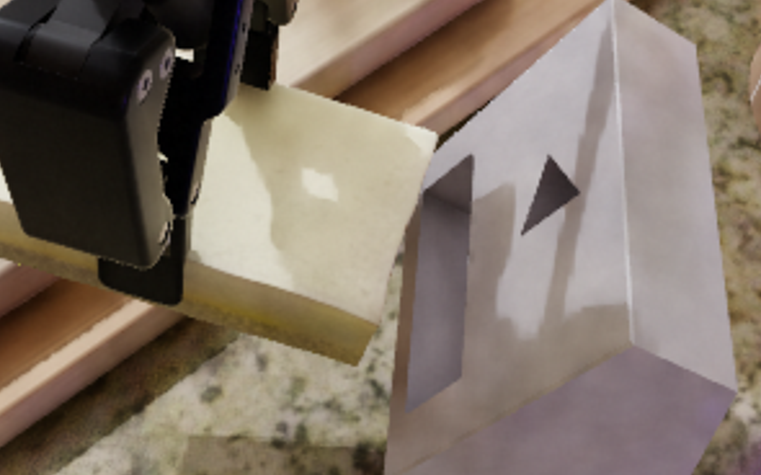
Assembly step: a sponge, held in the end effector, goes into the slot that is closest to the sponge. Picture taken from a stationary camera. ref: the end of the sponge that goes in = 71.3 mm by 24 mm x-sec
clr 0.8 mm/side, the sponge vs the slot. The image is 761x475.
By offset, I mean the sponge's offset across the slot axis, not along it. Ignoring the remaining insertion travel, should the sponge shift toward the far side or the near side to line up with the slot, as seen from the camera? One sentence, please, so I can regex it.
It should shift toward the near side.
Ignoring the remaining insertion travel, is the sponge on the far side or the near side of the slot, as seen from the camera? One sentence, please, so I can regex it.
It is on the far side.
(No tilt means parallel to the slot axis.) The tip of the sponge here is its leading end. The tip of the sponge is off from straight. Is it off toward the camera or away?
toward
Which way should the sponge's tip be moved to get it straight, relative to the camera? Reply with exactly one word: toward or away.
away
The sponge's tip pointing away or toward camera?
toward
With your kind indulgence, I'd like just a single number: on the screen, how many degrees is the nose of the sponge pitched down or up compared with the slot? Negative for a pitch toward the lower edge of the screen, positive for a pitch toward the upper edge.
+6.5°
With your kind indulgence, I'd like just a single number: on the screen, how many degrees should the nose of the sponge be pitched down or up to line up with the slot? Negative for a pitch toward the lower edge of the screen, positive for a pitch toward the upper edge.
-6.5°
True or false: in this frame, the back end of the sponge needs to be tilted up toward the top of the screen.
True
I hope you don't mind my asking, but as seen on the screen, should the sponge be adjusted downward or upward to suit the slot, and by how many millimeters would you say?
Downward, 3.2 mm
